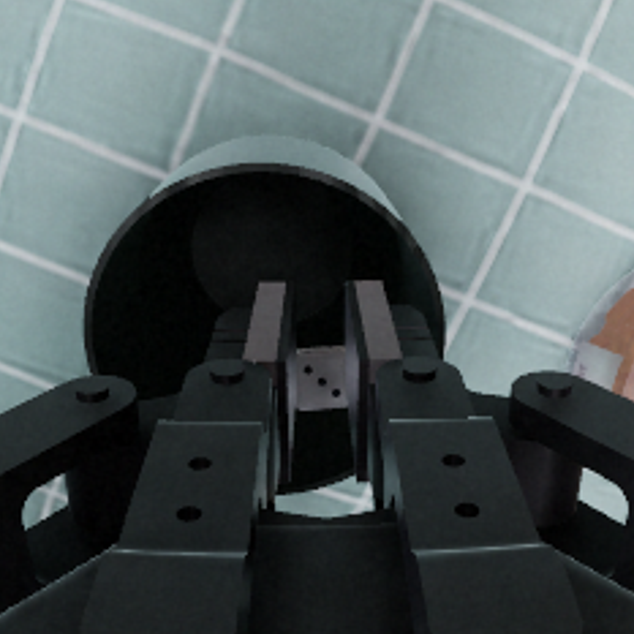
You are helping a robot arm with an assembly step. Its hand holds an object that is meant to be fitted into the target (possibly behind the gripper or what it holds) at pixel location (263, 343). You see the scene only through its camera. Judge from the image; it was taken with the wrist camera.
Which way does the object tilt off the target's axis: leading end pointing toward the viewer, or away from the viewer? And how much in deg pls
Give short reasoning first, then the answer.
If it were straight, the object would be seen about 26° from end-on
It's seen about 8° from end-on
Its rear end leans 26 - 8 = 18° toward the viewer, so its leading end points away from the viewer
So: Away, 18°

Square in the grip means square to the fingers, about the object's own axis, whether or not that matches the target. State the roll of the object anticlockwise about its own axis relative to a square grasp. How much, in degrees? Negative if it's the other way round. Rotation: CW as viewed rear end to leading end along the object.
4

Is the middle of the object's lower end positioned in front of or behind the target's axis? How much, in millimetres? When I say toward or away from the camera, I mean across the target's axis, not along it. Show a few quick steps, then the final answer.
Leading end at [321, 373], target at [263, 343]
Gap along the axis ≈ 4.7 mm
Pushed straight in, it lands at [320, 363]
Its miss has a component of 20.0 px away from the viewer
Scale that way ≈ 4.35 px/mm
Offset = 20.0 / 4.35 = 4.6 mm
So: Behind, 4.6 mm

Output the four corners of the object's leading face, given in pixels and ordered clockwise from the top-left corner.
[291, 348], [346, 343], [350, 398], [295, 402]

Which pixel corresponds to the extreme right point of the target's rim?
[437, 343]

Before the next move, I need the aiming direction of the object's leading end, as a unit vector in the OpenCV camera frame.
[0.00, 0.08, 1.00]

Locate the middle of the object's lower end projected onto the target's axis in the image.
[262, 352]
